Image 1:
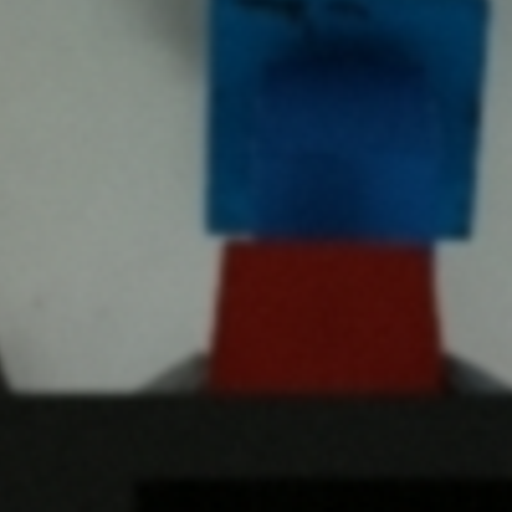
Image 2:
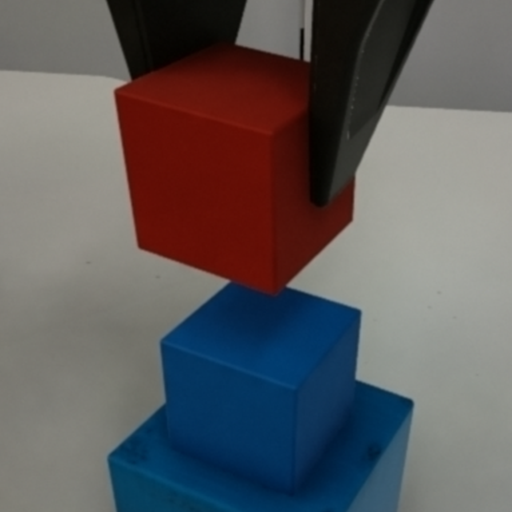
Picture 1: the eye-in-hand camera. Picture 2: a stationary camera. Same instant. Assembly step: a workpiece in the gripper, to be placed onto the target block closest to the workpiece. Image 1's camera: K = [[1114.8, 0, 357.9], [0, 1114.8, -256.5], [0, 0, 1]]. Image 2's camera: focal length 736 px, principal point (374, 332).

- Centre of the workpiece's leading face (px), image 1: (322, 324)
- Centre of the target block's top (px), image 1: (344, 239)
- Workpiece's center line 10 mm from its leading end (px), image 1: (321, 383)
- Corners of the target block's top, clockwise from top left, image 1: (250, 153), (443, 156), (434, 320), (250, 319)
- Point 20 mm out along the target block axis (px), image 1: (345, 333)
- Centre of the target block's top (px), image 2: (265, 323)
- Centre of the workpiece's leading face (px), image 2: (250, 234)
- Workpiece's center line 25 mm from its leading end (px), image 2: (244, 103)
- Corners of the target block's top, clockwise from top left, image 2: (156, 339), (240, 270), (364, 308), (296, 388)
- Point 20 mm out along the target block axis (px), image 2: (265, 232)
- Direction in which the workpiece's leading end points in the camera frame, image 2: [-0.07, 0.78, 0.62]
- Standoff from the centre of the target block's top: 18.4 mm
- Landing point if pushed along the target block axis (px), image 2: (251, 317)
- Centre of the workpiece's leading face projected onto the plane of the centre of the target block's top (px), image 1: (323, 237)
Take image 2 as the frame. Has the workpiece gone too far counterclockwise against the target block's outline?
No
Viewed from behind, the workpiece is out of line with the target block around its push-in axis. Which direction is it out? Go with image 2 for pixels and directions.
Clockwise
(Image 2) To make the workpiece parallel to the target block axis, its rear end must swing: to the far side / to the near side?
Far side
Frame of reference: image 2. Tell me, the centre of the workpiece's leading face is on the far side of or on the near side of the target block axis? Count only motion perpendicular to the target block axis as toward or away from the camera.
Far side
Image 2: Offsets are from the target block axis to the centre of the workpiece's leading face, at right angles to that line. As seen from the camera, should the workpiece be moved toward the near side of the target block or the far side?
near
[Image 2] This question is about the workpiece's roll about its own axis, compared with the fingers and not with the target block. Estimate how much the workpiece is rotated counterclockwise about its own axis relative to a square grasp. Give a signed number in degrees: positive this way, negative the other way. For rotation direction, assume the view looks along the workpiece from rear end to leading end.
-2
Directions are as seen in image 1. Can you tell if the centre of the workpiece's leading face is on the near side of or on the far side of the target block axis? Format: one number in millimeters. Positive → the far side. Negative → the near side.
-0.3
